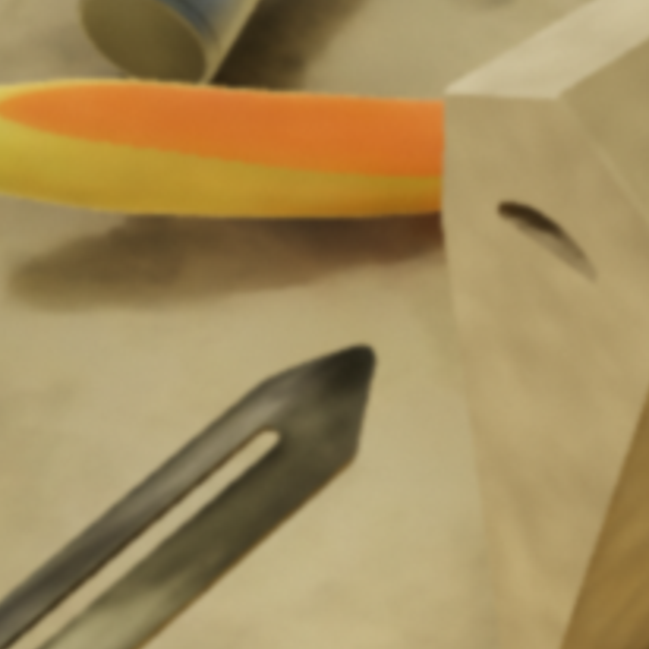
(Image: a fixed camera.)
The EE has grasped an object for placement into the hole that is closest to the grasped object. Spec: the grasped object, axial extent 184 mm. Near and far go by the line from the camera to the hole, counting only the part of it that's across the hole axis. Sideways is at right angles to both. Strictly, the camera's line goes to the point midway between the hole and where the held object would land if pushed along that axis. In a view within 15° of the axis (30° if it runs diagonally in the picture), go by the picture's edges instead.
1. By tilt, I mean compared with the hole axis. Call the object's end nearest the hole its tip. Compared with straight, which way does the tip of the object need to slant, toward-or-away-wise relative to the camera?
Away from the camera

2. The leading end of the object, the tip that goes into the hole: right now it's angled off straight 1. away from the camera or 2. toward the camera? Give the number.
2

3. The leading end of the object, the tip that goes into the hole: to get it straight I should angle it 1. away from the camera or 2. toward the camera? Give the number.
1

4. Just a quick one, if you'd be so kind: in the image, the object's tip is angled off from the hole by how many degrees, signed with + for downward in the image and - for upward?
-8°
